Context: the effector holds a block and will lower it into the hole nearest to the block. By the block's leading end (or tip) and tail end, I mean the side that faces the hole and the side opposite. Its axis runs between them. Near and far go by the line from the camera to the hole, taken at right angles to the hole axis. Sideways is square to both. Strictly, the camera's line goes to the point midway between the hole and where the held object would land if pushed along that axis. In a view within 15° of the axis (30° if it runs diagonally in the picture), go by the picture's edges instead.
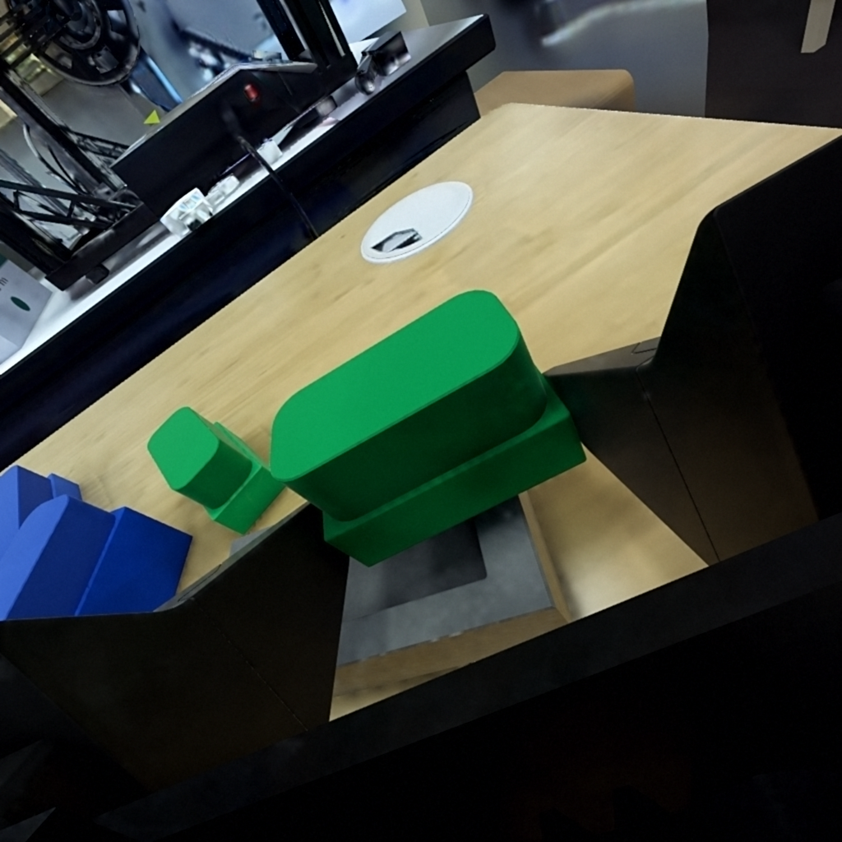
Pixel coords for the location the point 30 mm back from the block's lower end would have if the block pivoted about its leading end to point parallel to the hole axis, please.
[405, 408]

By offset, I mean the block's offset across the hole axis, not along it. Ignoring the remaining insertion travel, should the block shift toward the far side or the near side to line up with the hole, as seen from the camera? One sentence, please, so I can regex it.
It should shift toward the far side.

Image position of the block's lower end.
[454, 470]

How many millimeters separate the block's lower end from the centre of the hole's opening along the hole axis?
8.6 mm

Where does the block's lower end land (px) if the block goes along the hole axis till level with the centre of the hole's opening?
[465, 484]

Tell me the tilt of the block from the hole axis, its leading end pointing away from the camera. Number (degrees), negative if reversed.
-3

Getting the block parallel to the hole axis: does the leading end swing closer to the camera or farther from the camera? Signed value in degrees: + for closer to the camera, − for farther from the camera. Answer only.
-3

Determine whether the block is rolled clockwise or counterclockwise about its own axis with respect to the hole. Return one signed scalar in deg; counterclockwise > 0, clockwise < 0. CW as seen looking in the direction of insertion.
7

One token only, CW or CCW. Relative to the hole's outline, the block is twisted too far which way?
CCW

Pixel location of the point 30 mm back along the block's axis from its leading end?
[401, 406]

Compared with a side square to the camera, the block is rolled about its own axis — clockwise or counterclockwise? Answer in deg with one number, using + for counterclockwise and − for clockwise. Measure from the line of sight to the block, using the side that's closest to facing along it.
-16

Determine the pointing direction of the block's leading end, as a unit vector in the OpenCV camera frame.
[0.46, 0.57, 0.68]

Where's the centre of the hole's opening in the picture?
[373, 554]

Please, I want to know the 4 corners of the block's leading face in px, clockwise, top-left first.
[355, 478], [534, 381], [588, 460], [367, 568]
